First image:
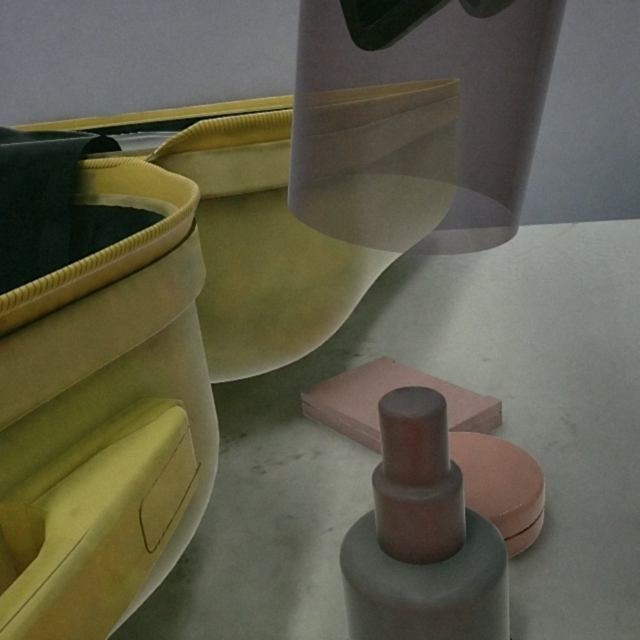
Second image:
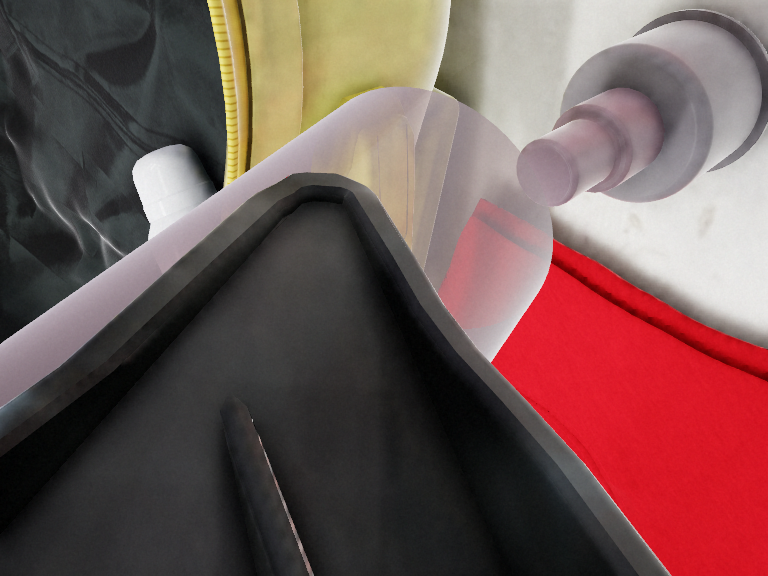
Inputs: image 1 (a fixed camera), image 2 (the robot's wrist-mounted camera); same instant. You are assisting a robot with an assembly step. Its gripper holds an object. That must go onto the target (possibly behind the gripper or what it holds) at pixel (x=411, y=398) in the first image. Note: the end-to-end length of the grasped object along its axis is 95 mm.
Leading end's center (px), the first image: (402, 208)
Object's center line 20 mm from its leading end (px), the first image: (414, 116)
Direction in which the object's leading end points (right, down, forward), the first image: [-0.07, 0.88, 0.47]
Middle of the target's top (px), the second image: (543, 174)
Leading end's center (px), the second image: (423, 217)
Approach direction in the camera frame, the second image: [0.66, -0.39, 0.64]
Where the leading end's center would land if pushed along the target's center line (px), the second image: (547, 152)
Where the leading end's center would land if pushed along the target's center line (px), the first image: (414, 388)
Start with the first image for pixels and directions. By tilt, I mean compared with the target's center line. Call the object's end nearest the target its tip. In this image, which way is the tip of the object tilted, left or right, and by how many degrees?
Left, 11 degrees
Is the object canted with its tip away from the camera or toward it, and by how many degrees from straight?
Tip away from the camera, 7°
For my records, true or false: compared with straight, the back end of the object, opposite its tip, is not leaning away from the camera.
True
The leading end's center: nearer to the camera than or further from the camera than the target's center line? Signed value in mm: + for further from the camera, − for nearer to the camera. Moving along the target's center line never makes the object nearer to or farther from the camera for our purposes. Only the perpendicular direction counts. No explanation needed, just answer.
5
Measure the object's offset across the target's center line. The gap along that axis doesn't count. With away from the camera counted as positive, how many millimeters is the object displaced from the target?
5 mm
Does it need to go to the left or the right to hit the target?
left
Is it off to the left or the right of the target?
right
